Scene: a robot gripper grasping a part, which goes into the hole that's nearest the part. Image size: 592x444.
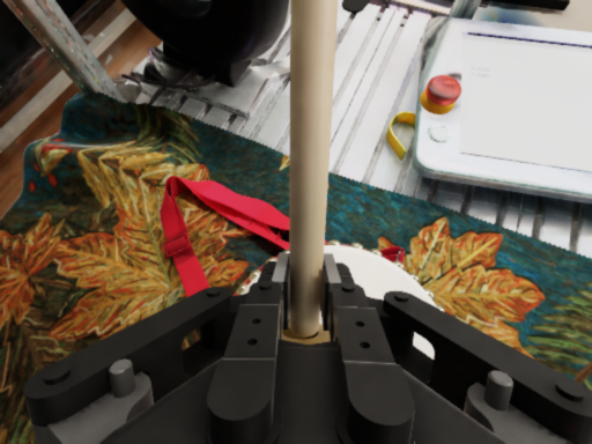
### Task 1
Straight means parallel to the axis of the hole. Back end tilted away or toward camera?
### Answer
toward

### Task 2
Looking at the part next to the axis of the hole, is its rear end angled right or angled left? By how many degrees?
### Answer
Right, 1 degree

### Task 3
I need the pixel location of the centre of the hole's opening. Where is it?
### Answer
(300, 332)

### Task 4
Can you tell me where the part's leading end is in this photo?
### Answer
(304, 328)

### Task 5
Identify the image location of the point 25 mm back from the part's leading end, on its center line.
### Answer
(305, 285)

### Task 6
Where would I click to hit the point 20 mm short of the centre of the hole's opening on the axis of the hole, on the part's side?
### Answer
(300, 293)

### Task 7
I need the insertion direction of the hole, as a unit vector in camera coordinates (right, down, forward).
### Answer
[-0.01, 1.00, 0.01]

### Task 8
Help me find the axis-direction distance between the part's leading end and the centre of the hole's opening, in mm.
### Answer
3.5 mm

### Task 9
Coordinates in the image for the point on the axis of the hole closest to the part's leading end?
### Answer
(300, 325)

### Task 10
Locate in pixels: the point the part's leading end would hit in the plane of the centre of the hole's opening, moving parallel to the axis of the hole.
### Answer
(304, 334)

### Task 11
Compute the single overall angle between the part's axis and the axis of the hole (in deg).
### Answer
20 degrees
